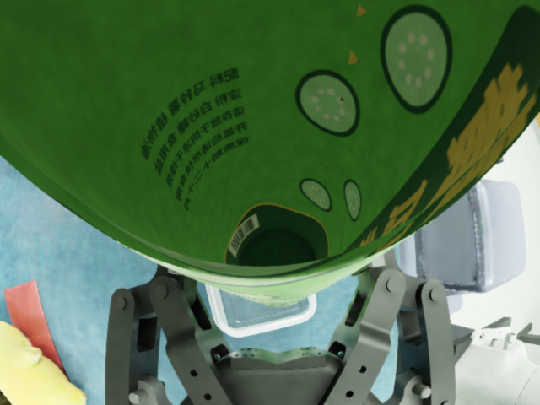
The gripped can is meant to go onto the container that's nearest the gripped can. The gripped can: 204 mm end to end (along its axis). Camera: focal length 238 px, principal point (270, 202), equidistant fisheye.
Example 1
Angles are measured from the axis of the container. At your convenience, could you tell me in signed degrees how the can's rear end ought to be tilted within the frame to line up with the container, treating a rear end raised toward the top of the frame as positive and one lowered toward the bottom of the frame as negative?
-14.0°
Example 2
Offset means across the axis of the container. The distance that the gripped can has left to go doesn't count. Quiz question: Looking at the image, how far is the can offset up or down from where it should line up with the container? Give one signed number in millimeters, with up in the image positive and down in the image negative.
+2.4 mm
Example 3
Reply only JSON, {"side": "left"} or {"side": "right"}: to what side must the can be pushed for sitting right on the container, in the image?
{"side": "left"}
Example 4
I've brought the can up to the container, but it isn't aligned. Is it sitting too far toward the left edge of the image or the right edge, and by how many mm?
The right edge, 15.6 mm
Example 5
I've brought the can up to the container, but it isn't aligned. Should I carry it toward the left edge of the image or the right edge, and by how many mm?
The left edge, 15.6 mm
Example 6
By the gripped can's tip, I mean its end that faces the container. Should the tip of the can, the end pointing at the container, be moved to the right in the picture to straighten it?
No
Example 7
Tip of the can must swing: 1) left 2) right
1
